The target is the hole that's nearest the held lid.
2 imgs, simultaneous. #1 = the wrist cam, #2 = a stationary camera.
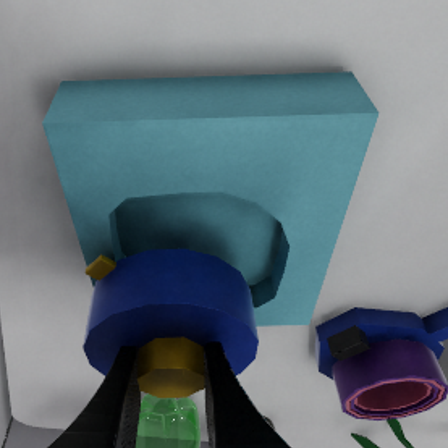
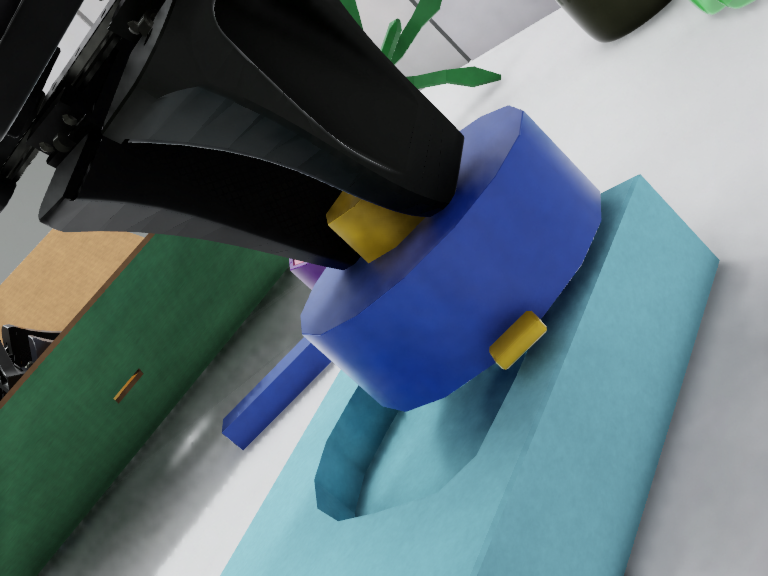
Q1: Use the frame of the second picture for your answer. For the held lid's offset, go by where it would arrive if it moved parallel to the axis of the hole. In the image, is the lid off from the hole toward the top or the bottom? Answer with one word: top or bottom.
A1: top
